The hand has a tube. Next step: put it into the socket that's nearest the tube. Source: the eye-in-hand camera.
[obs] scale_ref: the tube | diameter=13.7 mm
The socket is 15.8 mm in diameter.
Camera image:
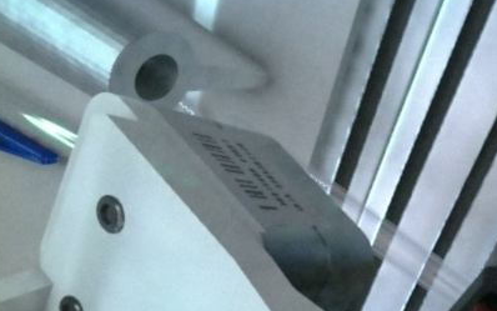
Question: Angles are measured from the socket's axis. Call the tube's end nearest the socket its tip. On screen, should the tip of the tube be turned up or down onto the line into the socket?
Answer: down

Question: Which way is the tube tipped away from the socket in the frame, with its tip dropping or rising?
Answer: rising

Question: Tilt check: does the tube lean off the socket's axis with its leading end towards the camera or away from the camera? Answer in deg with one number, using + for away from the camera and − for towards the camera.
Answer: 0

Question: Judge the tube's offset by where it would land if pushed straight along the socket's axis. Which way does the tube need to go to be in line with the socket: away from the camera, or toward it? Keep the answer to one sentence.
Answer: It needs to go toward the camera.

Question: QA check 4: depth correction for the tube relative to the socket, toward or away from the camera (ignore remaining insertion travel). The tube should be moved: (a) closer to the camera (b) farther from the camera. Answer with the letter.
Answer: a

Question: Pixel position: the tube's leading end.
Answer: (225, 129)

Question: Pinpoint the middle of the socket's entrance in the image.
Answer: (157, 78)

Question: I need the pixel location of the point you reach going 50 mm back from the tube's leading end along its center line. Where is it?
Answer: (360, 223)

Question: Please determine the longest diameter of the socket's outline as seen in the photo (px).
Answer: 51 px

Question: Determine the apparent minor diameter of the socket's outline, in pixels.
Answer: 38 px

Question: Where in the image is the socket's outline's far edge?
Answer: (172, 88)

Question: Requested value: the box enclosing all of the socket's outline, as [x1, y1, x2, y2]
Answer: [134, 53, 178, 101]

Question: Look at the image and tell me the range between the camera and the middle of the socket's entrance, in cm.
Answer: 17.6 cm

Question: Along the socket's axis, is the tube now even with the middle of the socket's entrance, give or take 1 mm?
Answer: No

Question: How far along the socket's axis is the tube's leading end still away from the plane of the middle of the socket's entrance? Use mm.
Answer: 20 mm

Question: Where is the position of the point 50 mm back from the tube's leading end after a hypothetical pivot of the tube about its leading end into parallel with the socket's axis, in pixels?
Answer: (364, 216)

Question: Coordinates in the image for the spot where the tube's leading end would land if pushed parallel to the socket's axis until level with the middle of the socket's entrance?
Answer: (157, 86)
